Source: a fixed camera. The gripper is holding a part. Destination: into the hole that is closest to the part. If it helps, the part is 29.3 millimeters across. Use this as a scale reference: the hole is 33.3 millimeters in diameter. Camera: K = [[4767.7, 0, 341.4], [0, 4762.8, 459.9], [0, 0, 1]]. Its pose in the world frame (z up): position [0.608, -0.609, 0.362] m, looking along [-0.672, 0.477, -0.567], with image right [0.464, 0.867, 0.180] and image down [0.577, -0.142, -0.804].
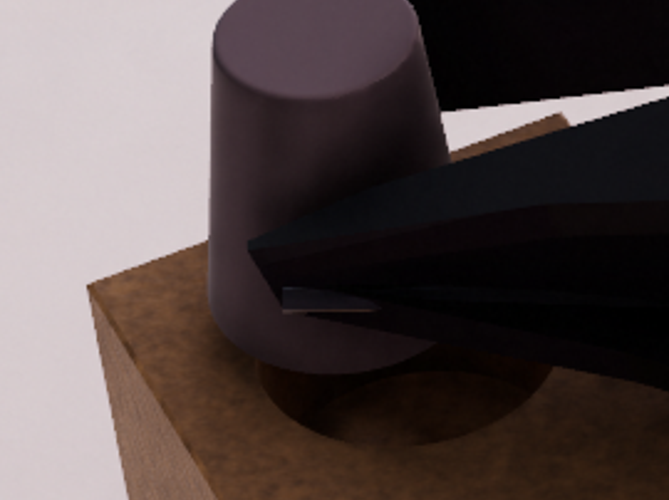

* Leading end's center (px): (342, 281)
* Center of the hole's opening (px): (407, 339)
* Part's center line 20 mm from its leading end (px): (326, 141)
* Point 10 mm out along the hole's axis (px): (398, 270)
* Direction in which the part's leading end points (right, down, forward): [0.08, 0.71, 0.69]
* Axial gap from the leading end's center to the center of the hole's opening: 3 mm
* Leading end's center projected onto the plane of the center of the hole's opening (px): (345, 302)

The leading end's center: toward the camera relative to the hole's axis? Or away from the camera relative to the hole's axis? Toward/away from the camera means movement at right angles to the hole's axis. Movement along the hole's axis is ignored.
Away

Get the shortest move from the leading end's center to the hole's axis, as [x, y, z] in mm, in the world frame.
[9.1, 2.7, 0.9]

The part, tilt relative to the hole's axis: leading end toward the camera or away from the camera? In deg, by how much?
0.4° away

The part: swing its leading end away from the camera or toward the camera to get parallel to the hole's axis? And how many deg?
0.4° toward

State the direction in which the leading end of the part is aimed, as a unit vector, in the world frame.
[-0.02, 0.30, -0.95]

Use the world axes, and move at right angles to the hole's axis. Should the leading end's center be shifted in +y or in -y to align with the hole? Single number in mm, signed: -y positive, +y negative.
-3

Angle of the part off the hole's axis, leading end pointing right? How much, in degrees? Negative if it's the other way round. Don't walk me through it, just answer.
-1.5

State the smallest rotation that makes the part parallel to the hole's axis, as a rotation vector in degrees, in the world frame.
[1, -1, 0]
